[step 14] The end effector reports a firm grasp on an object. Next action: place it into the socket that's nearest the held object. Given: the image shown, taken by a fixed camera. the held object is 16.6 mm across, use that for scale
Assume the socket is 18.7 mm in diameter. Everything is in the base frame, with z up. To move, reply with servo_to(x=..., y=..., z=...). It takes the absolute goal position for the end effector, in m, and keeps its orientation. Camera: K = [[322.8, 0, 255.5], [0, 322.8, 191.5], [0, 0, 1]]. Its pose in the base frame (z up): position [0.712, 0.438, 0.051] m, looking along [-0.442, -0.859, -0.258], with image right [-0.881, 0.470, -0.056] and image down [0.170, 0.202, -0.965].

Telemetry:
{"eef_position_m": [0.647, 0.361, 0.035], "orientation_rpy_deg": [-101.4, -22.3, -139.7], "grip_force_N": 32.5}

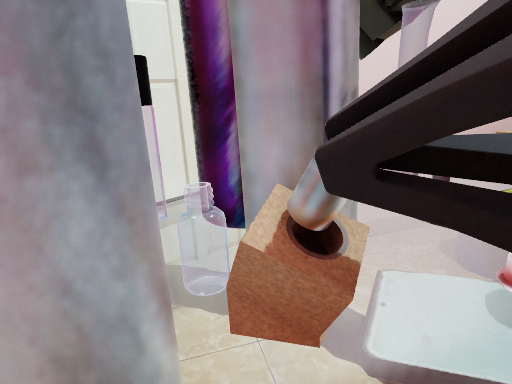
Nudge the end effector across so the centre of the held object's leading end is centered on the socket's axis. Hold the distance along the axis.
servo_to(x=0.646, y=0.367, z=0.031)
